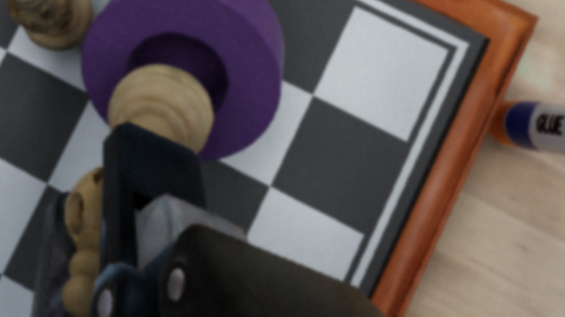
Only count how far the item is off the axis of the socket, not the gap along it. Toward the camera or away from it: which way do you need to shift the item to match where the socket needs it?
Toward
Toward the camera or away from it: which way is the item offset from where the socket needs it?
Away
